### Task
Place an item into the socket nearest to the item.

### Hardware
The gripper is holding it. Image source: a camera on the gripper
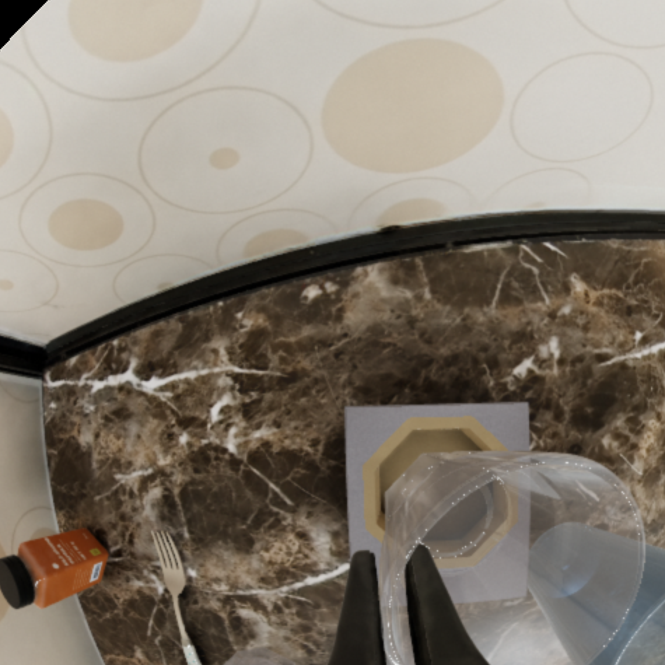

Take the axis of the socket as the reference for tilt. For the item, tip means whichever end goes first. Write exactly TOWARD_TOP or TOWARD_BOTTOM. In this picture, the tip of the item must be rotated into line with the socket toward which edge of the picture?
TOWARD_BOTTOM
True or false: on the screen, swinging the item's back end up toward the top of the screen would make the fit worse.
False
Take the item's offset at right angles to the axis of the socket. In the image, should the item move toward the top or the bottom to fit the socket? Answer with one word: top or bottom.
top
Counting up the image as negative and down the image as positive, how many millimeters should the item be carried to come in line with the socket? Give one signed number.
-8.0 mm
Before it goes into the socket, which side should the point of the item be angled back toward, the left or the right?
It should be angled back toward the right.
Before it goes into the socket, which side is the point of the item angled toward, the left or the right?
It's angled toward the left.
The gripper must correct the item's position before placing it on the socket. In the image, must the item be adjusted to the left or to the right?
To the left
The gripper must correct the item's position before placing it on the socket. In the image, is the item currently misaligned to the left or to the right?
To the right
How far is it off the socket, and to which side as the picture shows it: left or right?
2.1 mm to the right
